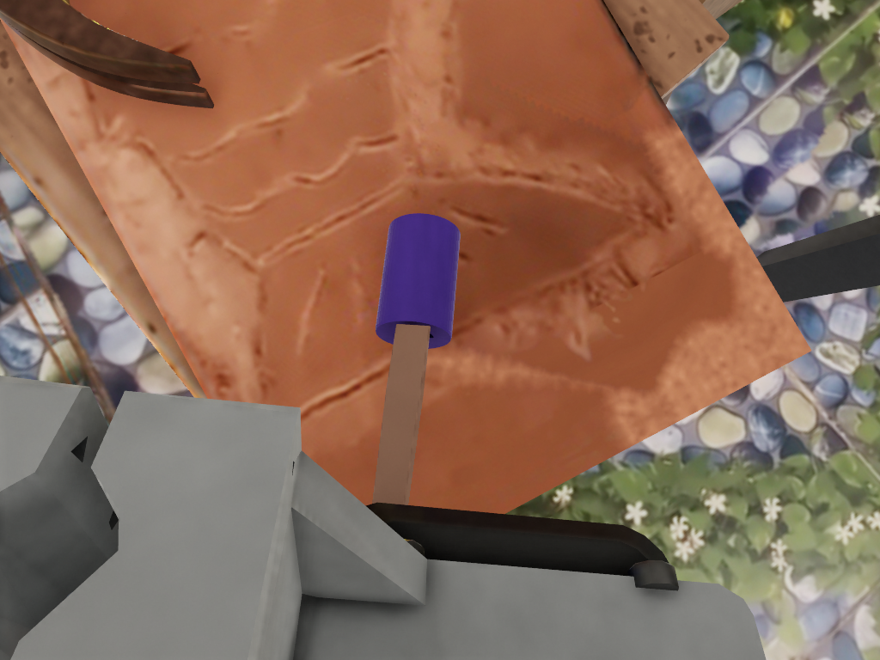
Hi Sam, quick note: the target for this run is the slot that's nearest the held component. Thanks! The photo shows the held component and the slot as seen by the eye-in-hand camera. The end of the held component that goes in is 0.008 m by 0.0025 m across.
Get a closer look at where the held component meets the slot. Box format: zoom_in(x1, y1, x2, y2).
zoom_in(300, 260, 490, 450)
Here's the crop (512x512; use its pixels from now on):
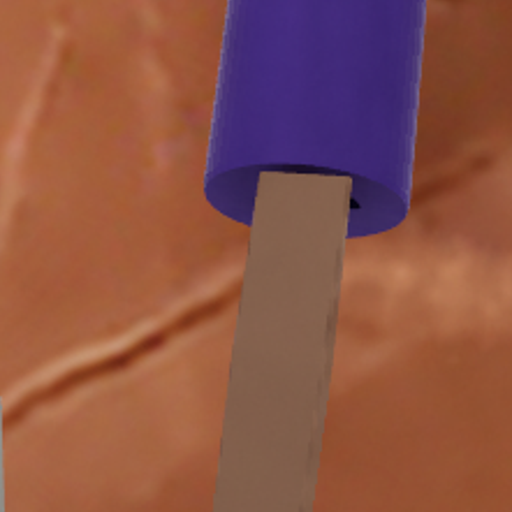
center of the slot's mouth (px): (305, 203)
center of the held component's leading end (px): (305, 174)
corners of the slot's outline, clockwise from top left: (248, 197), (347, 192), (363, 208), (265, 213)
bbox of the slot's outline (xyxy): [248, 192, 363, 213]
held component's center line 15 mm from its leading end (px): (282, 355)
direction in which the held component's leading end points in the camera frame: [0.12, -0.97, 0.20]
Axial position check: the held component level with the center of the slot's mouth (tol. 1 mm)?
yes
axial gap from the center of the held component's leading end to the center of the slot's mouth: 0.7 mm
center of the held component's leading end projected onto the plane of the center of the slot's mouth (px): (306, 167)
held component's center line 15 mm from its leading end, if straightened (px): (286, 350)
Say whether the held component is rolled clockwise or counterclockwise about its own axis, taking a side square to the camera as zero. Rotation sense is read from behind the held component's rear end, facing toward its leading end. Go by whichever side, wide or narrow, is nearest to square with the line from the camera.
counterclockwise
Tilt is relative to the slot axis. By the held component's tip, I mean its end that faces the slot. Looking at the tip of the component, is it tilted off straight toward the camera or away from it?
Toward
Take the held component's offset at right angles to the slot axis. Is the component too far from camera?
No
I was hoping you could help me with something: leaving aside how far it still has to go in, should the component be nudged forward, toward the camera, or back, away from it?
back
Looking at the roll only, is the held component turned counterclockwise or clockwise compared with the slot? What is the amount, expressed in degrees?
6° clockwise
